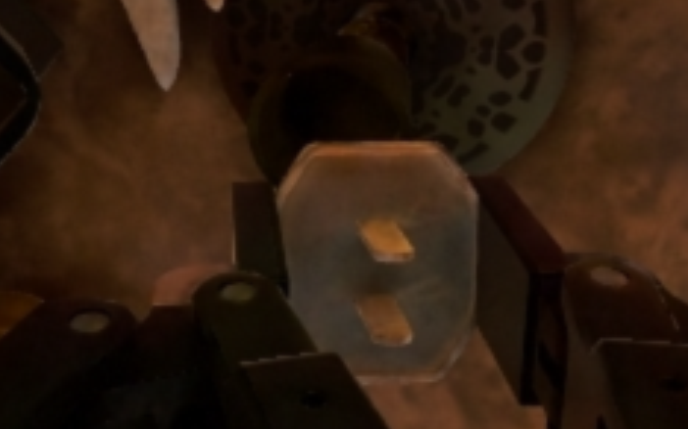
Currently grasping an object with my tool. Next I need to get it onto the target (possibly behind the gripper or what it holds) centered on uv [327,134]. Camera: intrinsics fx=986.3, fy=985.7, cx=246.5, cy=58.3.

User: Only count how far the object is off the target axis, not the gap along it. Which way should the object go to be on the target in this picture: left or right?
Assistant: left
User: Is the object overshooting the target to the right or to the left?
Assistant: right
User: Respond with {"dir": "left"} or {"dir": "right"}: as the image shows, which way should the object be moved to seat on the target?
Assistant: {"dir": "left"}
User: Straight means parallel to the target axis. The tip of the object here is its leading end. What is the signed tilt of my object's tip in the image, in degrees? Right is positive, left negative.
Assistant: -13°
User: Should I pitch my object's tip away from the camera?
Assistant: No.
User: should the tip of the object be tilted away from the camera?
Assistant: no
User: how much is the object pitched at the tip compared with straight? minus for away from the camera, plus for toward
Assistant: -14°
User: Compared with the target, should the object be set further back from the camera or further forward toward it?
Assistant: Further forward
